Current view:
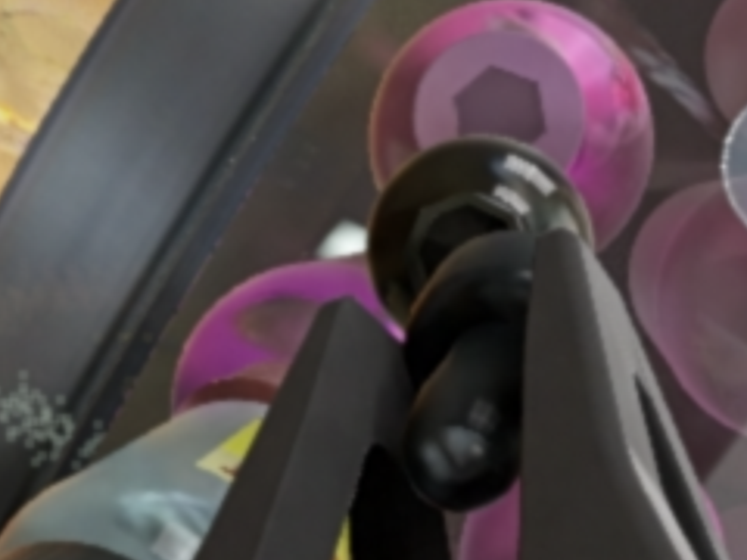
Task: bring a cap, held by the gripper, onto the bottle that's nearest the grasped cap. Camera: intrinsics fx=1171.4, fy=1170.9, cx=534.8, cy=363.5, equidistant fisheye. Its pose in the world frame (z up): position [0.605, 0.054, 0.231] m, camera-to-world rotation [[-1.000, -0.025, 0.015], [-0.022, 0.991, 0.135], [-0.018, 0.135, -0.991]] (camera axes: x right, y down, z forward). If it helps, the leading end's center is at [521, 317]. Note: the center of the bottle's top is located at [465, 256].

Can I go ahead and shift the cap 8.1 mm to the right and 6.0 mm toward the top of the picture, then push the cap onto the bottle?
Not yet. That move goes the wrong way. Swing the cap's back end 9 degrees to the right and 19 degrees toward the top of the picture, pivoting on its leading end. Shift the cap 8.1 mm to the left and 6.0 mm toward the top of the picture. Then push it straight on.

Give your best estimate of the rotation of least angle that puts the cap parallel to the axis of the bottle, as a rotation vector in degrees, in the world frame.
[19, -9, 0]

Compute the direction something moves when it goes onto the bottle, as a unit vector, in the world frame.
[0.00, 0.00, -1.00]

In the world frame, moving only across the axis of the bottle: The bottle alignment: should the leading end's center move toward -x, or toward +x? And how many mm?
8.3 mm +x

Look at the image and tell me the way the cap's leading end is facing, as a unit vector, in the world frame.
[-0.15, -0.32, -0.94]

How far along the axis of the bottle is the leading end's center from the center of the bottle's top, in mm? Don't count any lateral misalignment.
Can't tell exactly when looking along the axis: roughly 8 to 25 mm. A side view would help.
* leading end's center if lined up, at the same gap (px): [450, 265]
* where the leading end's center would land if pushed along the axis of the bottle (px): [526, 301]
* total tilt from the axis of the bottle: 21 degrees
